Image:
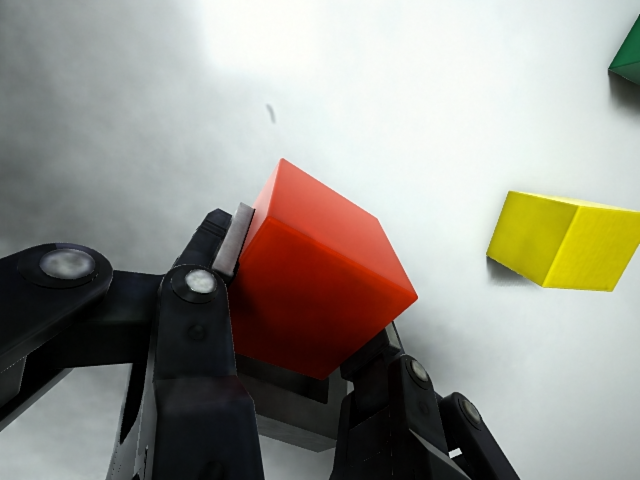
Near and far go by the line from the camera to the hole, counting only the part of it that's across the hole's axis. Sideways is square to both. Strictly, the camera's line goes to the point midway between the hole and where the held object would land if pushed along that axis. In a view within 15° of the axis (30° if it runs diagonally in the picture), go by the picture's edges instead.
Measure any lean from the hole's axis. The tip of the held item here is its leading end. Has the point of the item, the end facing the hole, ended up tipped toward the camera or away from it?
Toward the camera
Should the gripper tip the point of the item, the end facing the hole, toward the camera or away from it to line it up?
Away from it
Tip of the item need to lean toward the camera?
No
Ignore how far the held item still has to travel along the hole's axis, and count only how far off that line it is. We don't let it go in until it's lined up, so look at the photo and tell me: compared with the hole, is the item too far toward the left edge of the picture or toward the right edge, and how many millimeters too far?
Toward the left edge, 9.5 mm
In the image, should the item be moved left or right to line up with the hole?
Right
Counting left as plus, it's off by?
9.5 mm
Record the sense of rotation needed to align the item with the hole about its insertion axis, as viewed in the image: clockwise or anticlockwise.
clockwise
